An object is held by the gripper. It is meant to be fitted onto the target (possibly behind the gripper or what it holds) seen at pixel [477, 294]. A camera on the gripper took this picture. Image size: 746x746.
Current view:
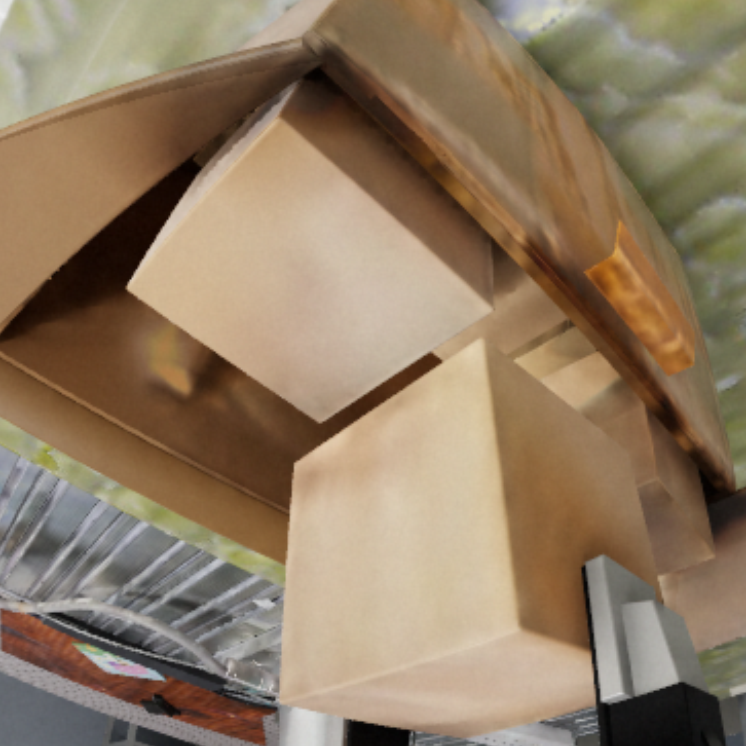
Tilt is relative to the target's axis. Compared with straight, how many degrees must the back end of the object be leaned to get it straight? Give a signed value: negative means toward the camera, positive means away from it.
-3°

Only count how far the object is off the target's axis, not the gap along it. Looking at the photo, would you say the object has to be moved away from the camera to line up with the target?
Yes

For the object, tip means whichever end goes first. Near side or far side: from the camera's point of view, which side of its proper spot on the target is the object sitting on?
Near side

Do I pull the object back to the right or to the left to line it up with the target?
right

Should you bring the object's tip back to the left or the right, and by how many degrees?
The right, 5°
